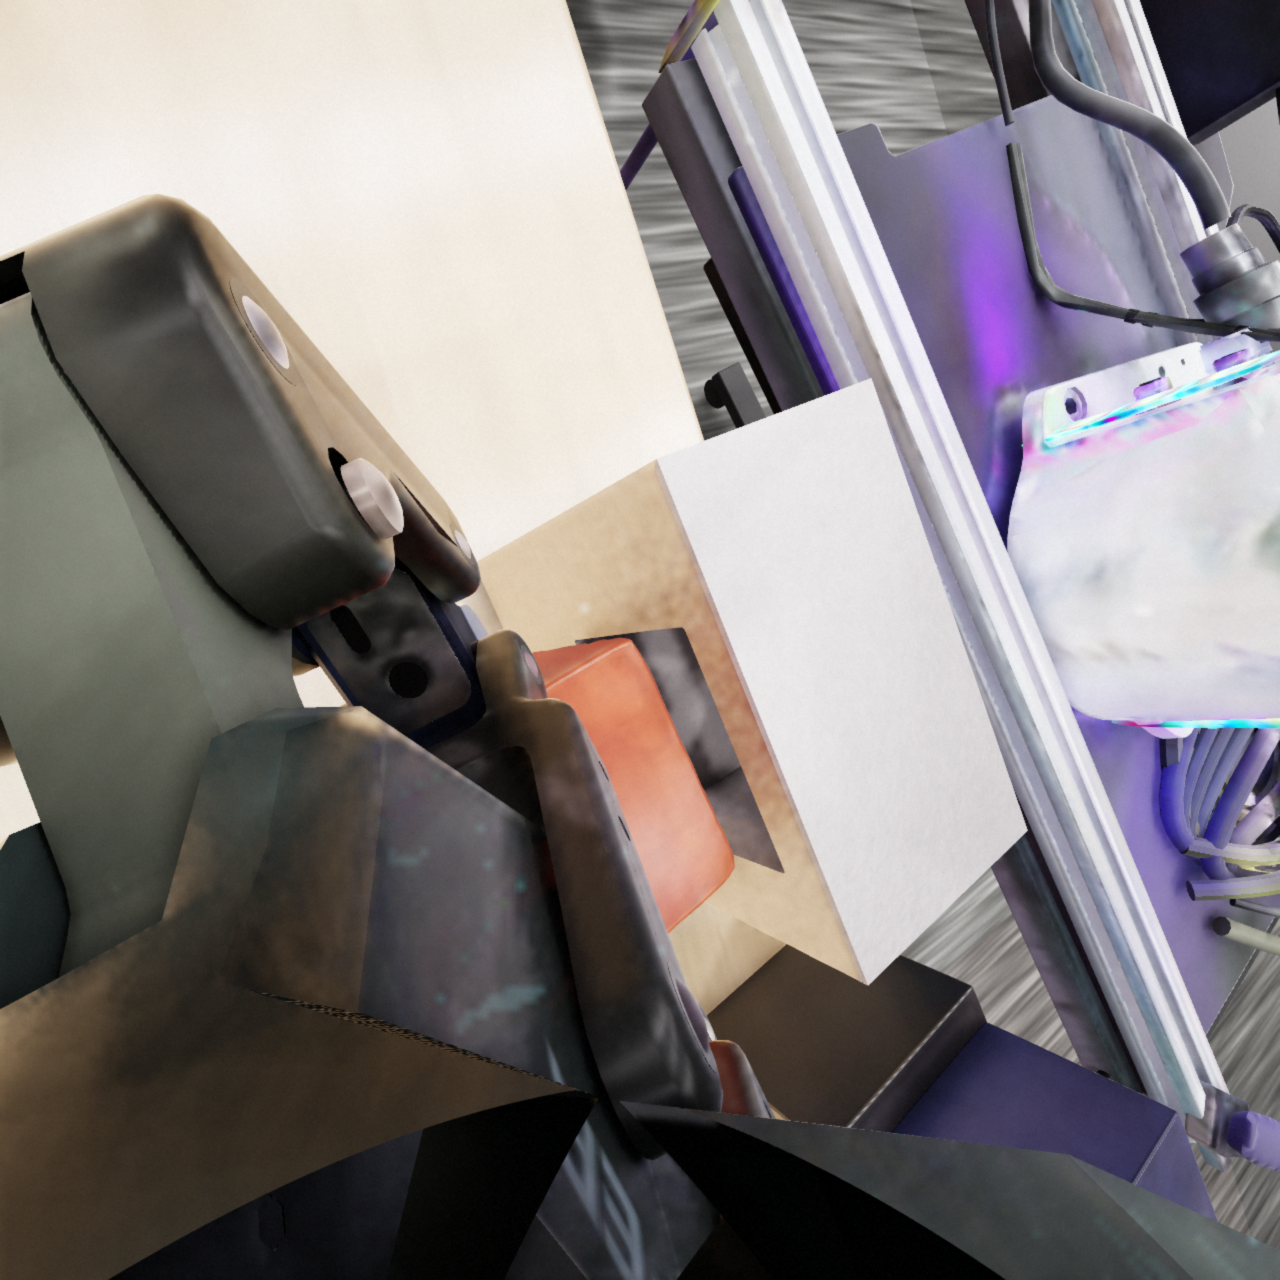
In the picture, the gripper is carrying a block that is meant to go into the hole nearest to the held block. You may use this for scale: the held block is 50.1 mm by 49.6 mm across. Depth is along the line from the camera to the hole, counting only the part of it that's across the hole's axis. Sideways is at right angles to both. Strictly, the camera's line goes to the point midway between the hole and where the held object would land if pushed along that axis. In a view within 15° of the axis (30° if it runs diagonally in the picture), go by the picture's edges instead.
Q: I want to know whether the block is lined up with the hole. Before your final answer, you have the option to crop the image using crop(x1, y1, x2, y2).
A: crop(340, 520, 890, 1070)
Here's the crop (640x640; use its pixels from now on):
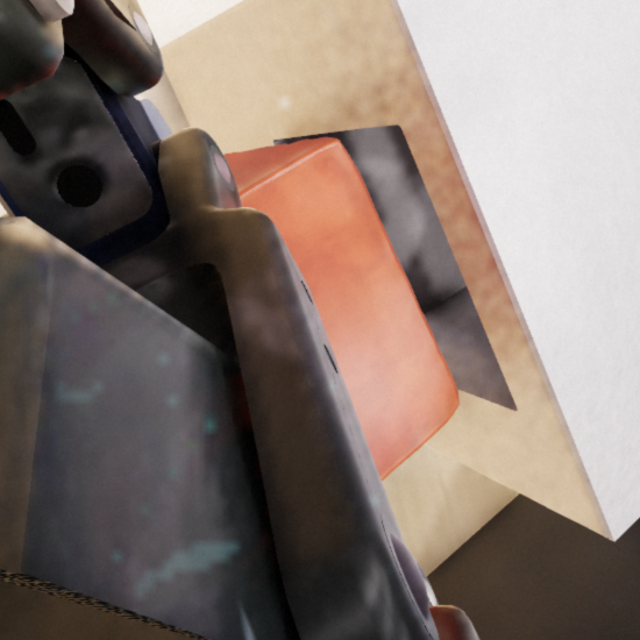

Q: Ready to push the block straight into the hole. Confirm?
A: Not yet. Swing the block's rear end 3° toward the top of the picture and 4° away from the viewer, pivoting on its leading end. Shift the block 4 mm toward the bottom of the picture. Then slide it straight in.
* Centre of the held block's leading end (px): (328, 266)
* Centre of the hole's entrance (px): (380, 259)
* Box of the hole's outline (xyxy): [272, 123, 518, 412]
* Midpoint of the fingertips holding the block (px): (238, 313)
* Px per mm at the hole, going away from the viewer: 2.2
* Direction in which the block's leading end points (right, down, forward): [0.74, -0.43, 0.51]
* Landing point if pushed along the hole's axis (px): (368, 242)
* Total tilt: 5°
